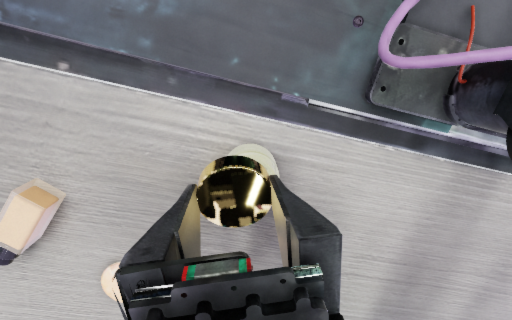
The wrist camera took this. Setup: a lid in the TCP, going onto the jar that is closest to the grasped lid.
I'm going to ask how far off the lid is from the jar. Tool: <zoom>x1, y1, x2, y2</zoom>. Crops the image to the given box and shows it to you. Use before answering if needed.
<zoom>160, 100, 320, 260</zoom>
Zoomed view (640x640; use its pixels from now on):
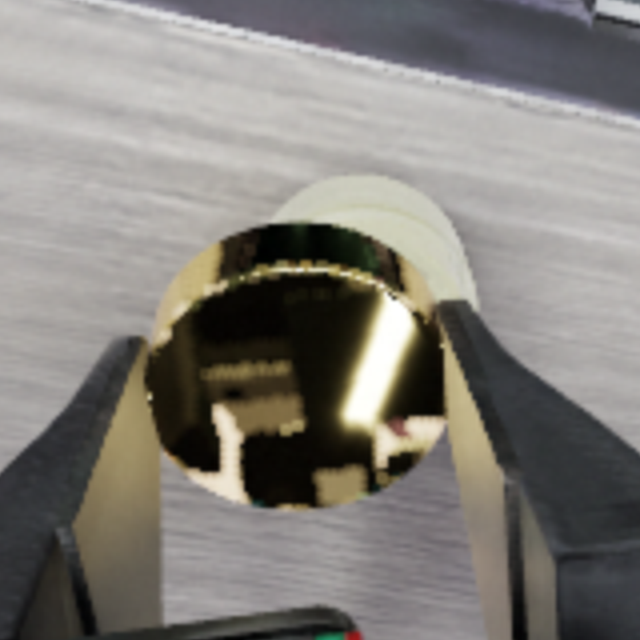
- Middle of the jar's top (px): (364, 341)
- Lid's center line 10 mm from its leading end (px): (300, 379)
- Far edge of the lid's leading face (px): (301, 457)
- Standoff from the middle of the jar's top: 0.0275 m
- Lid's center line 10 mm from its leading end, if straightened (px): (298, 370)
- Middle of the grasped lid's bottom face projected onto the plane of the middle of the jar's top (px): (303, 293)
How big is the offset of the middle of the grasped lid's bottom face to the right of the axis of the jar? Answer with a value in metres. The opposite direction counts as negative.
-0.0132
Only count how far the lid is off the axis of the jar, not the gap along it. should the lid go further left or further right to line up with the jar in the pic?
further right
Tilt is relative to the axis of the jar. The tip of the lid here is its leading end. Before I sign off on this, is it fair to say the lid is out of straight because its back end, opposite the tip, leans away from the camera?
Yes
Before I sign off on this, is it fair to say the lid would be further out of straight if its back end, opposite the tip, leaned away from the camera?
Yes
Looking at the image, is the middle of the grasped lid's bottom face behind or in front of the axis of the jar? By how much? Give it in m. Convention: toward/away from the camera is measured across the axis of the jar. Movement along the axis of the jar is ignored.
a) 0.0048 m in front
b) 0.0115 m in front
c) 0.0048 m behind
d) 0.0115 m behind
b
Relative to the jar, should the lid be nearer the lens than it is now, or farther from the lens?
Farther
